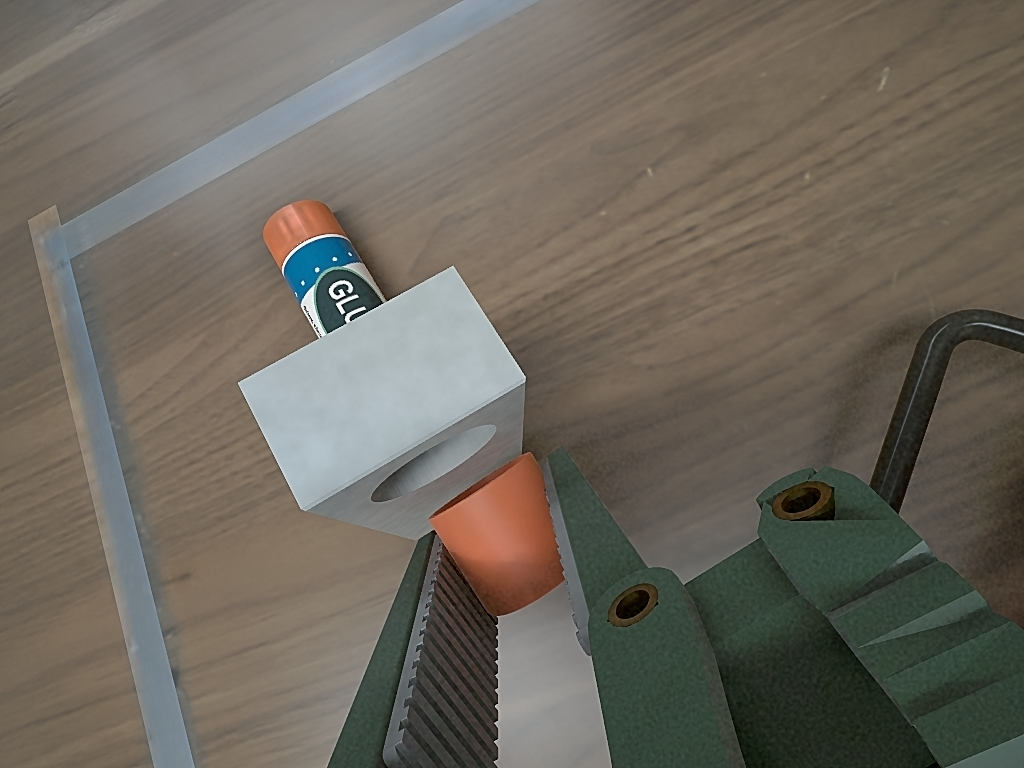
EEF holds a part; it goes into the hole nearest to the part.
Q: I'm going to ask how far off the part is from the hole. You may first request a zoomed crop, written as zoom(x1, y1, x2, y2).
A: zoom(310, 400, 560, 650)
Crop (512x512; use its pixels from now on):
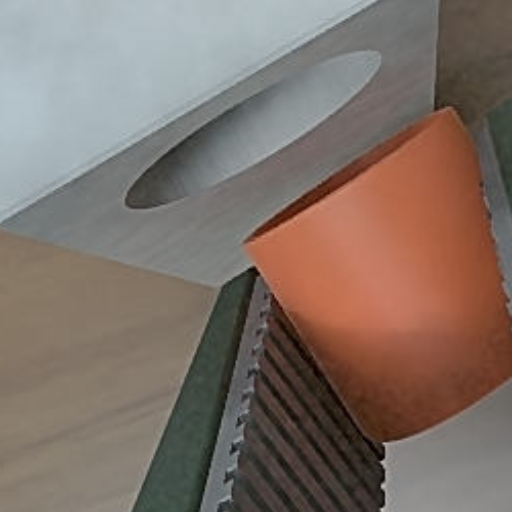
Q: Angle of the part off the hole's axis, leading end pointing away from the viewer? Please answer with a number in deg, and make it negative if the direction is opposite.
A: -12
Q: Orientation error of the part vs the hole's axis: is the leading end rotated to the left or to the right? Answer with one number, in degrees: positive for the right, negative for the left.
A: -2
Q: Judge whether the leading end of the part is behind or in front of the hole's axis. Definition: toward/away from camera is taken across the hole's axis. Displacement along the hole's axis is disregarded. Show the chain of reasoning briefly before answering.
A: Leading end at [347, 173], hole at [257, 131]
Gap along the axis ≈ 5.4 mm
Pushed straight in, it lands at [322, 131]
Its miss has a component of 33.5 px away from the viewer
Scale that way ≈ 1.85 px/mm
Offset = 33.5 / 1.85 = 18.1 mm
Final answer: Behind
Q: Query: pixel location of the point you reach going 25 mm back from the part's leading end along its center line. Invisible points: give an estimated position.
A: [470, 366]
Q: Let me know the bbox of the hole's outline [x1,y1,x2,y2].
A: [125, 50, 381, 209]
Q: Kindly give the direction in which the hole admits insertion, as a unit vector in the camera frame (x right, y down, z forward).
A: [-0.52, -0.81, 0.25]
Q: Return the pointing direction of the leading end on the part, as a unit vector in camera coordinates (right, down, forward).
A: [-0.54, -0.84, 0.05]
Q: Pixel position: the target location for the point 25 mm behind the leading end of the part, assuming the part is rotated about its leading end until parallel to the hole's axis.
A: [467, 376]
